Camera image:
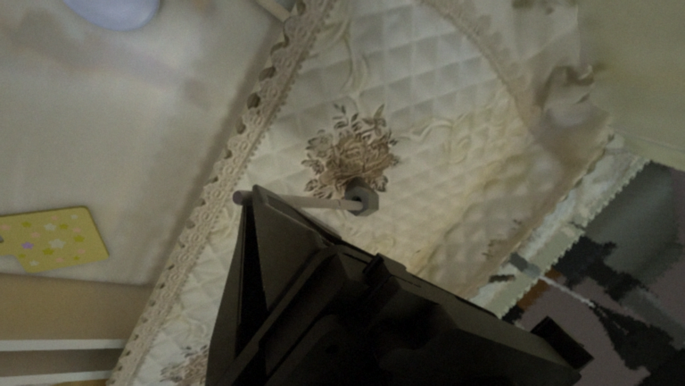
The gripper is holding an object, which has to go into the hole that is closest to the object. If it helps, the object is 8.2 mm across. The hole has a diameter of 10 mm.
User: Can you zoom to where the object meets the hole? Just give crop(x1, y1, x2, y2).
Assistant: crop(310, 150, 410, 250)
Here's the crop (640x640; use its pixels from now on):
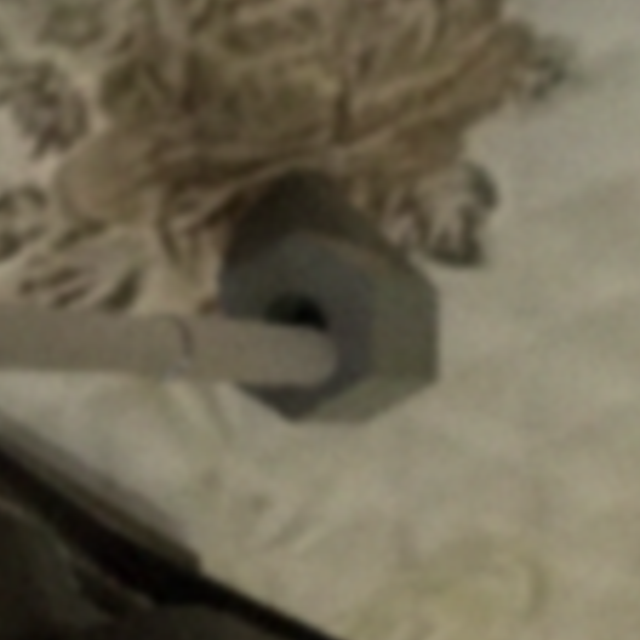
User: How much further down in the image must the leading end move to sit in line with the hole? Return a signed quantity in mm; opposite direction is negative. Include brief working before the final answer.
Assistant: Leading end at [310, 356], hole at [293, 326]
Gap along the axis ≈ 2.6 mm
Pushed straight in, it lands at [316, 357]
Its miss has a component of 28.2 px down in the image
Scale that way ≈ 6.82 px/mm
Offset = 28.2 / 6.82 = 4.1 mm
So: -4.1
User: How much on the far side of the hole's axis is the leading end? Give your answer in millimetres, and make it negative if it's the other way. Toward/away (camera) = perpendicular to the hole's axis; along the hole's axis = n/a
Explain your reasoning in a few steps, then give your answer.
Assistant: Leading end at [310, 356], hole at [293, 326]
Gap along the axis ≈ 2.6 mm
Pushed straight in, it lands at [316, 357]
Its miss has a component of 26.6 px towards the camera
Scale that way ≈ 6.34 px/mm
Offset = 26.6 / 6.34 = 4.2 mm
So: -4.2
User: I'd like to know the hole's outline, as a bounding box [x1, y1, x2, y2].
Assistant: [261, 292, 325, 360]
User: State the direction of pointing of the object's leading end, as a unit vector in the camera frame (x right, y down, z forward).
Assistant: [0.41, 0.07, 0.91]
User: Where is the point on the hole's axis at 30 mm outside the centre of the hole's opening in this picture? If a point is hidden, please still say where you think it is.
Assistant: [208, 315]
